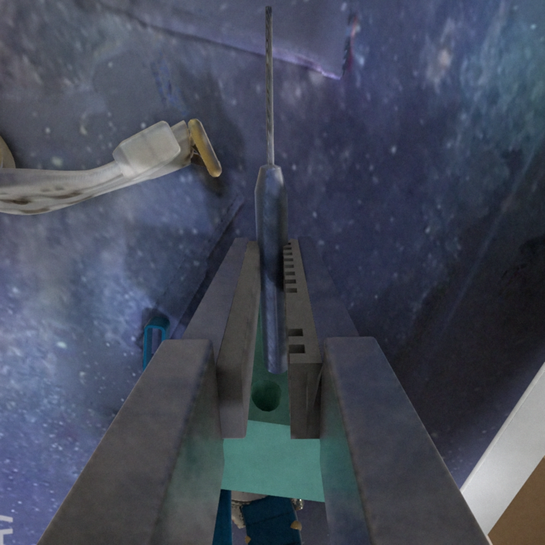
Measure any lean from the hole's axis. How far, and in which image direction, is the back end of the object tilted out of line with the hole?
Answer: 11° to the left
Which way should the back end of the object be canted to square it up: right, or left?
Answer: It should be canted right.
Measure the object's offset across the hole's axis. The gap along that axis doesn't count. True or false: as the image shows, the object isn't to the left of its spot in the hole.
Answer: True
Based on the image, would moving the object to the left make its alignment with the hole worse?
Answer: No
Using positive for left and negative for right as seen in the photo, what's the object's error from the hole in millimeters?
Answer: -1 mm
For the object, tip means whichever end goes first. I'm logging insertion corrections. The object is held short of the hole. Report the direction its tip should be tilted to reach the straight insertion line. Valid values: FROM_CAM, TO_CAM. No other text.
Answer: TO_CAM
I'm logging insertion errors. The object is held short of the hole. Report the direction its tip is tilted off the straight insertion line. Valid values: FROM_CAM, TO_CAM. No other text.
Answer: FROM_CAM
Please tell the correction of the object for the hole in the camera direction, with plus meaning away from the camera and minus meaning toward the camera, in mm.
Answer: -5 mm
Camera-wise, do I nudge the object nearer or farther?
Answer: nearer
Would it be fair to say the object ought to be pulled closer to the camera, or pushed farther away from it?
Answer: pulled
